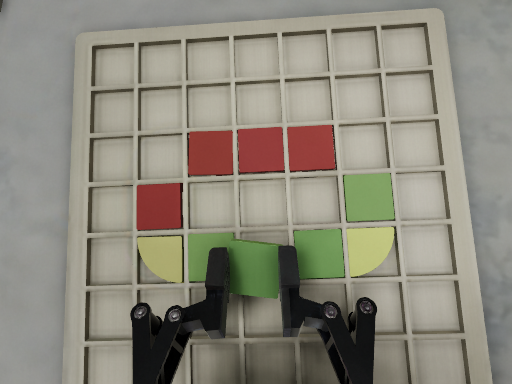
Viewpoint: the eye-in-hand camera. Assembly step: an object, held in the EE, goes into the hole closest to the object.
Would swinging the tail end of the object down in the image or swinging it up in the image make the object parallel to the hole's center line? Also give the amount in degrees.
Unclear from this view: probably between 17.0° up and 17.0° down. A closer look or another angle would help.

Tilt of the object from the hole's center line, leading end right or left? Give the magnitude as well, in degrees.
Unclear from this view: probably between 16.0° left and 19.0° right. A closer look or another angle would help.

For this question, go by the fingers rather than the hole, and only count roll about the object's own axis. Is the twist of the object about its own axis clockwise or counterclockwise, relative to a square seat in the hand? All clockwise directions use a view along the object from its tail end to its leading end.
Clockwise

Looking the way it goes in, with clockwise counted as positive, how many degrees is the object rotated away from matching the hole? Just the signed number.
+9.2

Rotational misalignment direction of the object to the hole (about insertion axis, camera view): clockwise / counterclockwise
clockwise

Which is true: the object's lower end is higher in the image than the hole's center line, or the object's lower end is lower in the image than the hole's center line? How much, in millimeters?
3.3 mm lower

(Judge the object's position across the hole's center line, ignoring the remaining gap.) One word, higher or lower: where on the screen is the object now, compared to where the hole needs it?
lower
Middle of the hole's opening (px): [265, 255]
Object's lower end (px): [254, 267]
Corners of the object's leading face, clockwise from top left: [230, 238], [283, 244], [277, 295], [225, 289]
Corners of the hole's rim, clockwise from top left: [240, 232], [288, 230], [291, 280], [241, 281]
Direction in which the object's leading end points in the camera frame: [0.03, -0.09, 1.00]
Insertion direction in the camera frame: [0.05, 0.11, 0.99]

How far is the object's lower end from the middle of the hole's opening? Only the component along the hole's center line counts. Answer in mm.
Can't tell exactly when looking along the axis: about 9 to 25 mm. A look from the side would settle it.
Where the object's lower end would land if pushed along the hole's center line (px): [255, 261]
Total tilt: 11.4°
